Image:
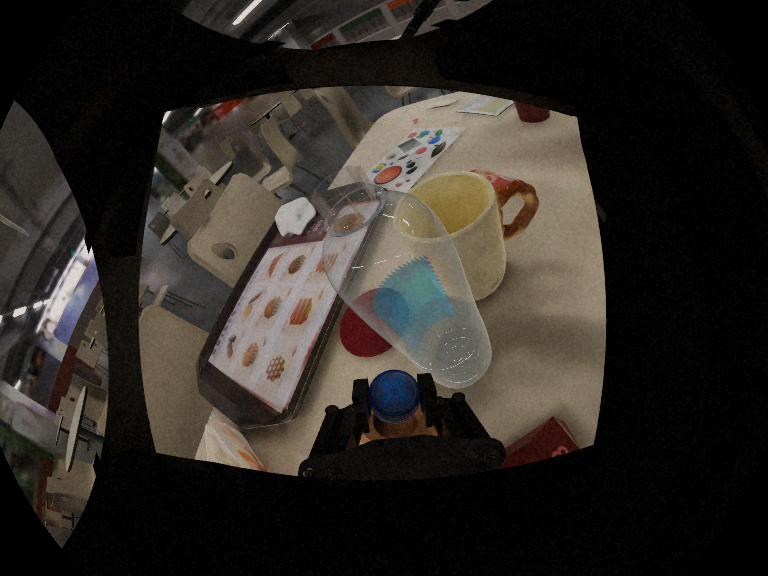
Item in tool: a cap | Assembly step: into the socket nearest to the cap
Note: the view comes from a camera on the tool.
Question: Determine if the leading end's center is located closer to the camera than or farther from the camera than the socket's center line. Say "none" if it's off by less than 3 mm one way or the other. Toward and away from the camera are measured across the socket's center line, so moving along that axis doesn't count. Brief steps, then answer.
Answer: Leading end at [394, 400], socket at [395, 418]
Gap along the axis ≈ 25.1 mm
Pushed straight in, it lands at [395, 416]
Its miss has a component of 2.6 px farther from the camera
Scale that way ≈ 1.24 px/mm
Offset = 2.6 / 1.24 = 2.1 mm
So: none

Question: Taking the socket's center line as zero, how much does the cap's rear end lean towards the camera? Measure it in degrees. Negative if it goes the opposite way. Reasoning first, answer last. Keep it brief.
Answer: If it were straight, the cap would be seen about 27° from end-on
It's seen about 20° from end-on
Its rear end leans 27 - 20 = 7° closer to the camera, so its leading end points farther from the camera
So: +7

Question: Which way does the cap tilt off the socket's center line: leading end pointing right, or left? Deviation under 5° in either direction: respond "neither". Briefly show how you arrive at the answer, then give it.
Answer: Leading end at [394, 400]
10 mm back along its center line: [394, 395]
If it were straight, that would be at [394, 393]
The difference has a component of 0.1 px left
At about 1.63 px/mm, that's 0.1 / 1.63 = 0.1 mm
Its rear end leans asin(0.1 / 10) = 1° that way, so its leading end points right
So: neither

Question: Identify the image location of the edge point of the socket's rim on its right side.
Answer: [418, 417]

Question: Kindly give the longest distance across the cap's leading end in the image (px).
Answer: 49 px

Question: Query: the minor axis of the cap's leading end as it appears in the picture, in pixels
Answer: 44 px

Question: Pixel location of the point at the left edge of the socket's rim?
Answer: [372, 419]

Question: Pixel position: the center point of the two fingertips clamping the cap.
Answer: [393, 383]

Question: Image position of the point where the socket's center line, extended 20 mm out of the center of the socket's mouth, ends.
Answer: [395, 407]

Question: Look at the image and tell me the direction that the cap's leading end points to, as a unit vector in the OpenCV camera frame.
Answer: [0.05, 0.68, 0.74]
